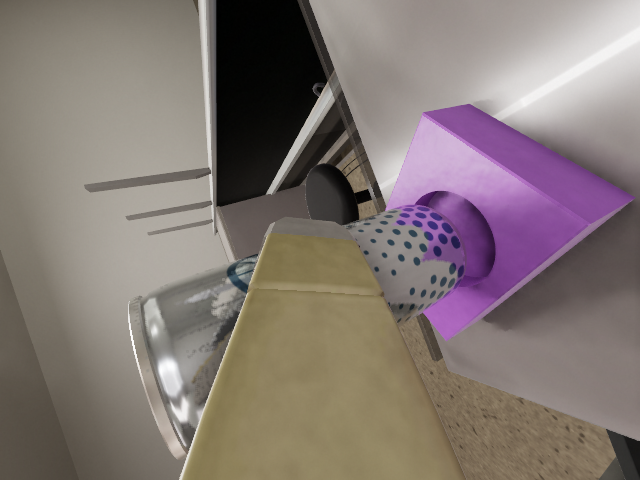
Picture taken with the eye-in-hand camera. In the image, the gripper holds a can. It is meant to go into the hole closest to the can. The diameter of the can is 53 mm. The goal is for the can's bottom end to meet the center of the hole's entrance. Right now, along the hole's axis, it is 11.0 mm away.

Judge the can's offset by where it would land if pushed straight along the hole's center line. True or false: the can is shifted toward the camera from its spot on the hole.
False

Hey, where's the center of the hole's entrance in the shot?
(445, 239)

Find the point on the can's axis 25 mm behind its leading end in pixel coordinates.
(395, 262)

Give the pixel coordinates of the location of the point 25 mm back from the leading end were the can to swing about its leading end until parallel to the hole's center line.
(392, 263)

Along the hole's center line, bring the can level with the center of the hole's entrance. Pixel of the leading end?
(441, 241)

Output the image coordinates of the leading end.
(427, 247)

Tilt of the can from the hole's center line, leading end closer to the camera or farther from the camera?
farther

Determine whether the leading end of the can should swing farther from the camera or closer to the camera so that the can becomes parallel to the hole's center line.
closer

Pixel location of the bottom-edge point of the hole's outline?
(470, 286)
